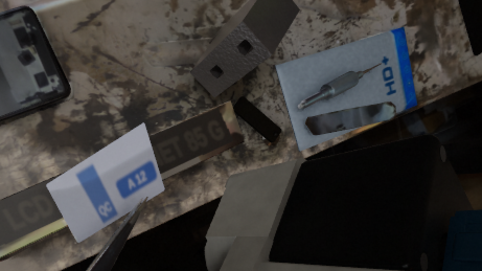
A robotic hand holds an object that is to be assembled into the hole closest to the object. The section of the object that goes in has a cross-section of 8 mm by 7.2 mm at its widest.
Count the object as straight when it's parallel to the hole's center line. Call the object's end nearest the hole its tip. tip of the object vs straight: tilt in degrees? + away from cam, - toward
-3.7°
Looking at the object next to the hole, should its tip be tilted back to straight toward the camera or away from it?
Its tip should be tilted back away from the camera.
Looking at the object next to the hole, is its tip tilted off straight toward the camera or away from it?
Its tip is tilted off toward the camera.
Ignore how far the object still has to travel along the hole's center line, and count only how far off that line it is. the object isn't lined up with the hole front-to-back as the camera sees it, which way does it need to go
back, away from the camera
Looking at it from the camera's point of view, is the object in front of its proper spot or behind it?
front
